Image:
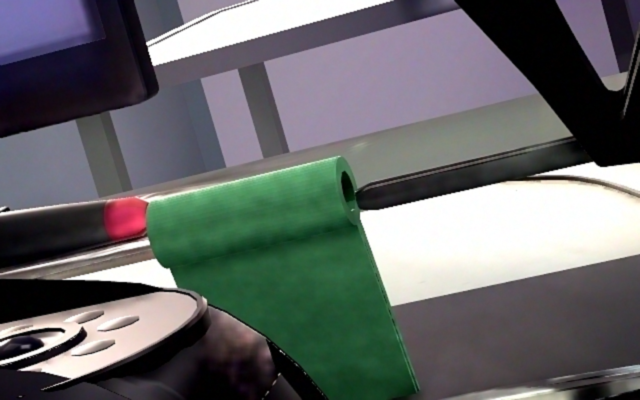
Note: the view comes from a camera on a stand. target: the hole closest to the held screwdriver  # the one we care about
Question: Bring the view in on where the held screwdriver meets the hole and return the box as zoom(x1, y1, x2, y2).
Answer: zoom(310, 140, 450, 280)
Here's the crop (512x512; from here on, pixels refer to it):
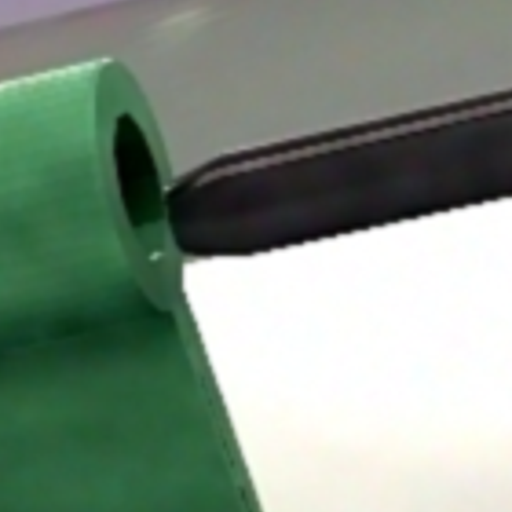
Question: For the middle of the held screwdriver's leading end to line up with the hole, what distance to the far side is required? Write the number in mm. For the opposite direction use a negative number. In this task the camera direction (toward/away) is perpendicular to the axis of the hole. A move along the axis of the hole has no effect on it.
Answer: 1.5
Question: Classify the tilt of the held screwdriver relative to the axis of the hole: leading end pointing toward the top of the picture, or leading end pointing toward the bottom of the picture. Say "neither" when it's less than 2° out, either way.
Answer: neither
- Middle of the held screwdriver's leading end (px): (178, 217)
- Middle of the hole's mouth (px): (140, 185)
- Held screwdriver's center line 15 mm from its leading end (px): (363, 175)
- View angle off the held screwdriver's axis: 74°
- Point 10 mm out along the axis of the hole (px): (262, 157)
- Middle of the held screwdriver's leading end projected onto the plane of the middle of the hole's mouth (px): (143, 225)
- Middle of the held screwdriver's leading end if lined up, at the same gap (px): (174, 177)
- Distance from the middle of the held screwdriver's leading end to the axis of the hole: 3.4 mm
